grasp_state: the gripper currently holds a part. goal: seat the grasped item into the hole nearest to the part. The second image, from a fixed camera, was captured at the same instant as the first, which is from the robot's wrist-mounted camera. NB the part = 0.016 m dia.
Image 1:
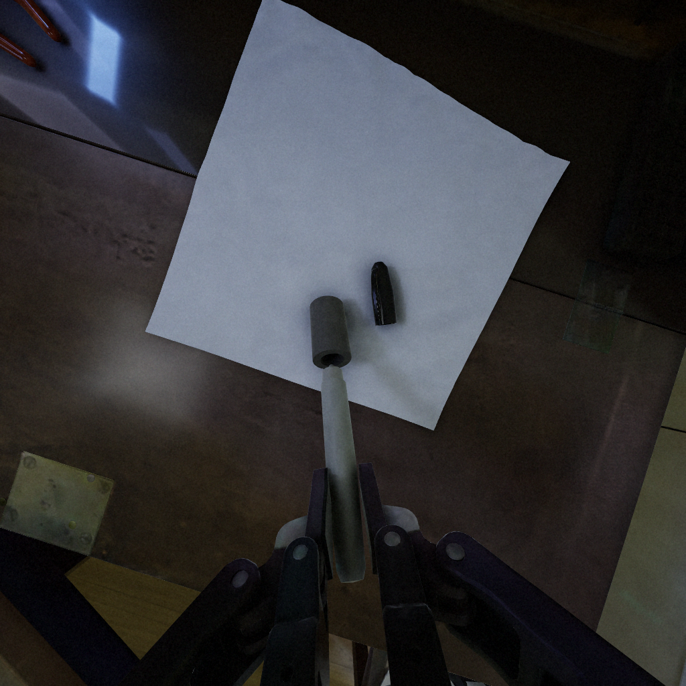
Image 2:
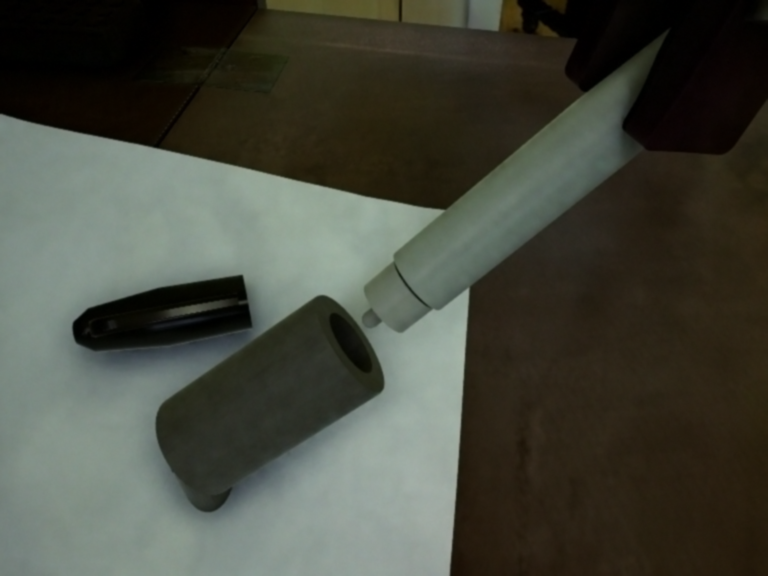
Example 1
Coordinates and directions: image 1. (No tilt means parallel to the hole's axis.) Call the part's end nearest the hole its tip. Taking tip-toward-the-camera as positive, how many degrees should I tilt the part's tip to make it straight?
7.8 degrees
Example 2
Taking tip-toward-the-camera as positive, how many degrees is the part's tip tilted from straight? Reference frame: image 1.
-7.8 degrees
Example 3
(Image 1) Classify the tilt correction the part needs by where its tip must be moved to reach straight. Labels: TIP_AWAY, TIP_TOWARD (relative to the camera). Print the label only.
TIP_TOWARD
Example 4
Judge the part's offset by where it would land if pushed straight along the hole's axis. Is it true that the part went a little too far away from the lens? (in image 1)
No
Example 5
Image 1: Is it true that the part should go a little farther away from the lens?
Yes
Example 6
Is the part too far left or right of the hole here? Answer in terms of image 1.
left
